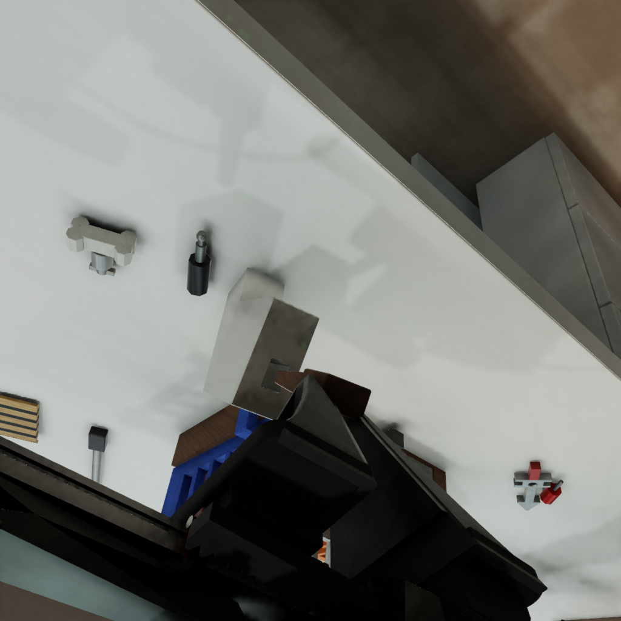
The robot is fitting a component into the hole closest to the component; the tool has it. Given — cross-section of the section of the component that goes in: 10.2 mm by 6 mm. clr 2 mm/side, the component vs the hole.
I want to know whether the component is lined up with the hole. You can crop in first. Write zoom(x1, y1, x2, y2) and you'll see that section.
zoom(230, 320, 330, 420)
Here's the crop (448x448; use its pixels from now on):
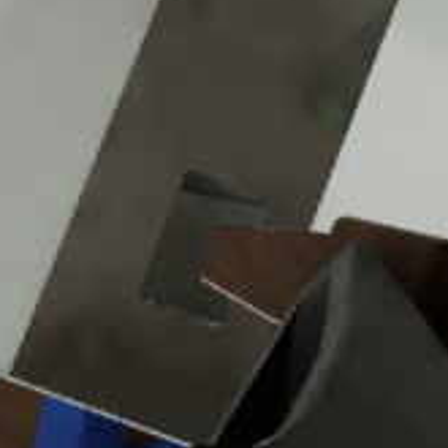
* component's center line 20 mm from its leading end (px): [312, 284]
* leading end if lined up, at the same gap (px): [267, 265]
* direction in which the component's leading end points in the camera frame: [-0.39, 0.00, 0.92]
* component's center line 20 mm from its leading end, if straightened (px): [311, 280]
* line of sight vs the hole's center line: 20°
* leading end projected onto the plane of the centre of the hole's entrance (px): [171, 244]
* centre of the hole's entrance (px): [203, 249]

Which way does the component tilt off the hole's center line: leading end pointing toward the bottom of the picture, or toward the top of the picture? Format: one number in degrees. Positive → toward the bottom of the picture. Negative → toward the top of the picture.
-1
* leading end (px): [233, 260]
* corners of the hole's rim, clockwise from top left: [186, 167], [270, 202], [220, 331], [135, 297]

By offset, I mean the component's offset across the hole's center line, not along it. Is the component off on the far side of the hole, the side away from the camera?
No
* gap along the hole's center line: 18.4 mm
